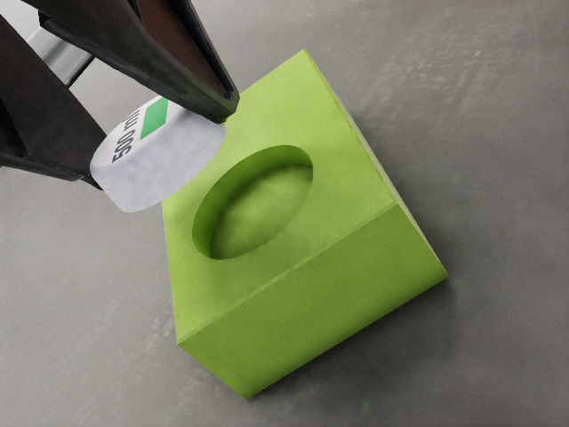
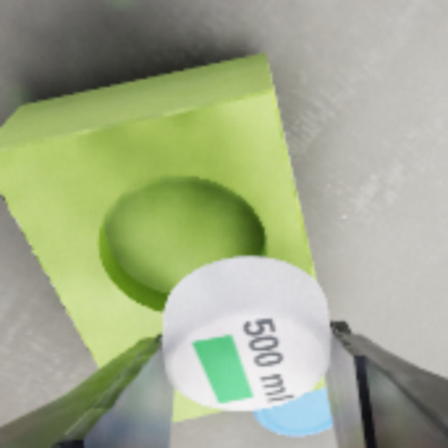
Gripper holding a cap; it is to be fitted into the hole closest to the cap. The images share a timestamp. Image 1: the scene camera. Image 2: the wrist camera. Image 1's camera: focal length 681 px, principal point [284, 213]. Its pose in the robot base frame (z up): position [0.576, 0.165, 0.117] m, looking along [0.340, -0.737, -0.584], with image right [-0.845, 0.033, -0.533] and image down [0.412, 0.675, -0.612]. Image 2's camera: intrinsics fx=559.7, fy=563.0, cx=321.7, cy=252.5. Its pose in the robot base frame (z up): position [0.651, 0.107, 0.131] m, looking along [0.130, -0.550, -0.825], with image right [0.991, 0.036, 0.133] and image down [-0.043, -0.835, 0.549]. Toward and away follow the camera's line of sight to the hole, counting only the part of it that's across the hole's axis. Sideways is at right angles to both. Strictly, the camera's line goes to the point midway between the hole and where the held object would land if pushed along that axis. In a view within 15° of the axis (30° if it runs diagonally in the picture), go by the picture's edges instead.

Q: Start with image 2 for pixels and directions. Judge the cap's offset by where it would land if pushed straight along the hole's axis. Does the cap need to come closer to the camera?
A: Yes.

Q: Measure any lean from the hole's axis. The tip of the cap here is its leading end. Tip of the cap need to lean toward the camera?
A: No
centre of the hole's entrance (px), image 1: [250, 199]
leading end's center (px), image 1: [171, 164]
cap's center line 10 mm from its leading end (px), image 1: [145, 133]
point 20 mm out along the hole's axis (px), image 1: [200, 144]
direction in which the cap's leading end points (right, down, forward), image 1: [0.54, 0.70, 0.47]
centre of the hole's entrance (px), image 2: [185, 251]
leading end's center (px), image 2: [247, 316]
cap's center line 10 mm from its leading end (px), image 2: [249, 356]
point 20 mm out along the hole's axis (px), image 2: [177, 310]
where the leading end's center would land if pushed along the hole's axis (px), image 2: [245, 272]
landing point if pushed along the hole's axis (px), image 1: [209, 204]

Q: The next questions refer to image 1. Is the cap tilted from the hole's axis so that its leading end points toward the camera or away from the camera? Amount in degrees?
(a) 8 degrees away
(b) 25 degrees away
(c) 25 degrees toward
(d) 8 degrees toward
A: d

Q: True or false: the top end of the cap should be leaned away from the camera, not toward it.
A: False
